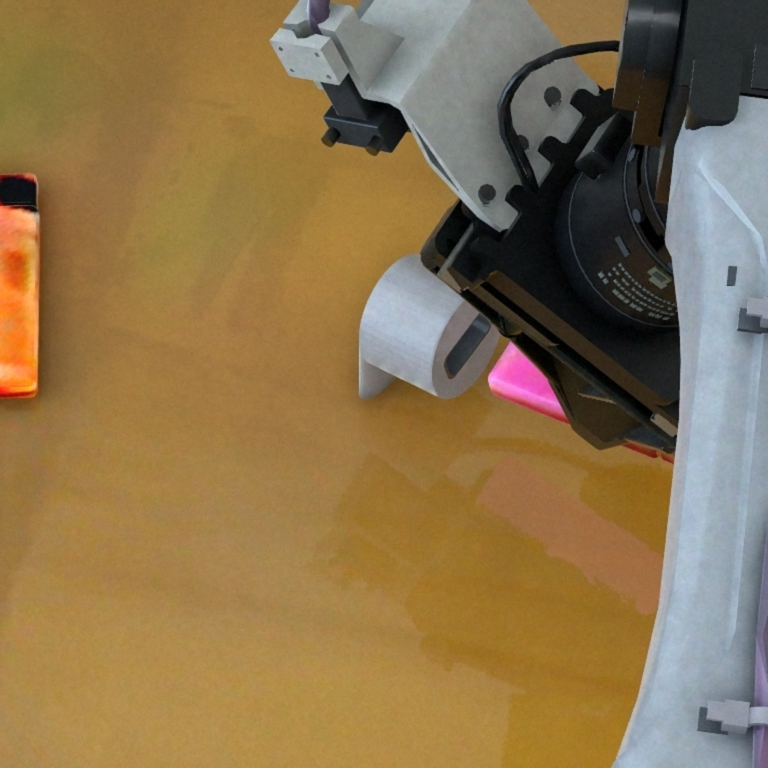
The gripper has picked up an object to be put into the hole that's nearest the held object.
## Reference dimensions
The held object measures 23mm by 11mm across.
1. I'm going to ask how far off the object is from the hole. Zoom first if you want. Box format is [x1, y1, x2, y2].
[390, 260, 560, 430]
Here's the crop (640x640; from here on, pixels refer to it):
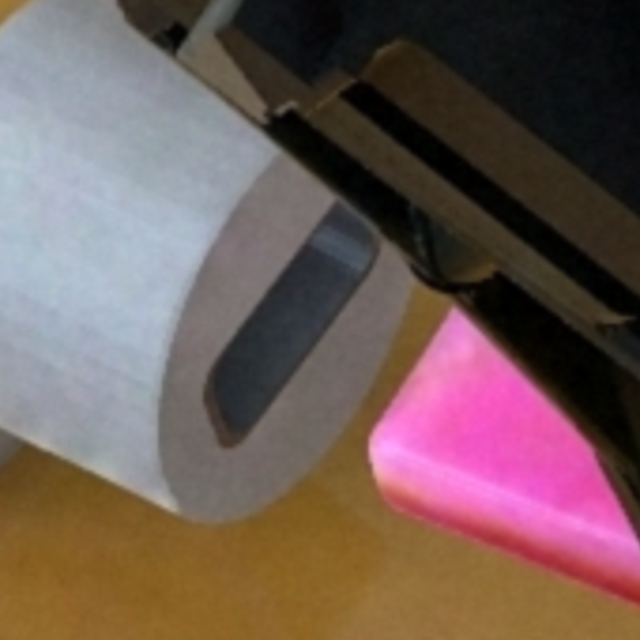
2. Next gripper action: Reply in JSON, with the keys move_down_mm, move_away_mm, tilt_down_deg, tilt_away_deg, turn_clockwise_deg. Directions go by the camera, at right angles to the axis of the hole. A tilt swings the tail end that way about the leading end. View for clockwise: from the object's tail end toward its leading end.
{"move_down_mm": -0.2, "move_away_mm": 3.1, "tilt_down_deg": 3, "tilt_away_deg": -4, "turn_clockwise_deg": -2}
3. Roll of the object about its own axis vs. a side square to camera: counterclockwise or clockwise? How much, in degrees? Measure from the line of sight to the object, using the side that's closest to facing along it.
clockwise, 27.3°
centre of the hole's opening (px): (293, 315)
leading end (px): (424, 379)
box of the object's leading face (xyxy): [354, 254, 493, 504]
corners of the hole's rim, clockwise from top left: (353, 182), (379, 254), (233, 448), (206, 378)
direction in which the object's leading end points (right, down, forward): [-0.84, -0.34, 0.42]
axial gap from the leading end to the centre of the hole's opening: 16.4 mm
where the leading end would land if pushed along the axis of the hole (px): (278, 310)
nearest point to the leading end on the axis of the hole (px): (439, 384)
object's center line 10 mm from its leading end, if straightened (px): (514, 422)
